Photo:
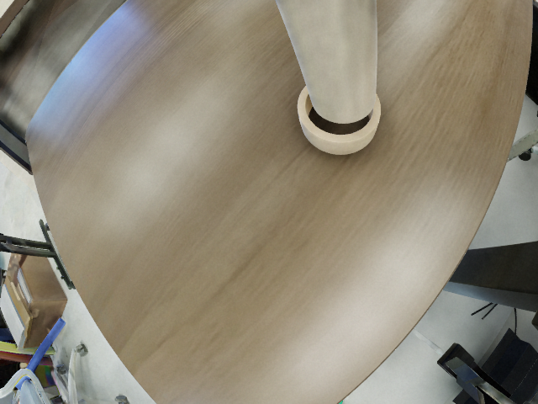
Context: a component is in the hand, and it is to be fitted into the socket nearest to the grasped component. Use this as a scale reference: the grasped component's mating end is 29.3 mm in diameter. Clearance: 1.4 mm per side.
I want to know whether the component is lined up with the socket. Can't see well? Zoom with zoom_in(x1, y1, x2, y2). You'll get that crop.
zoom_in(220, 0, 460, 240)
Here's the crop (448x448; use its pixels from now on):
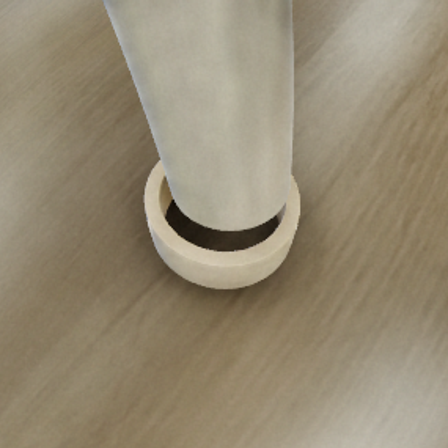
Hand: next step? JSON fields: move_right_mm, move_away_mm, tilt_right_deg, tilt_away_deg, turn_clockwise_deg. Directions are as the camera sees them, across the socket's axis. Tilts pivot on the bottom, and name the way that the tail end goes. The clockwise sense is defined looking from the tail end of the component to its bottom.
{"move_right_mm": -1.8, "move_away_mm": 0.2, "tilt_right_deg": 5, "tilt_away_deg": -2, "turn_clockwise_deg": 0}
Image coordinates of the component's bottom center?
(230, 181)
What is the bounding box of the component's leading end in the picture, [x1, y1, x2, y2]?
[170, 138, 289, 232]
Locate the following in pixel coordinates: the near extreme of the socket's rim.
(219, 251)
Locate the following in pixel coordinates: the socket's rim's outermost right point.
(286, 200)
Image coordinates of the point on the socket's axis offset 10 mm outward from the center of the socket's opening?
(222, 171)
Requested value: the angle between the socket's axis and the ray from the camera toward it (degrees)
34°
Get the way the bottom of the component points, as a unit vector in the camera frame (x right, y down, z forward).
[0.31, 0.24, 0.92]
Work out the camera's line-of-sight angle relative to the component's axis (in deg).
38°
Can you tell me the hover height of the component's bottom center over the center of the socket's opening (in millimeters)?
6.3 mm
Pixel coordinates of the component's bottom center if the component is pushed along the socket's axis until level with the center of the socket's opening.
(229, 195)
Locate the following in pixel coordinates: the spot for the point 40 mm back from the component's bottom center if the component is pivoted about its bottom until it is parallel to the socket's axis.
(231, 55)
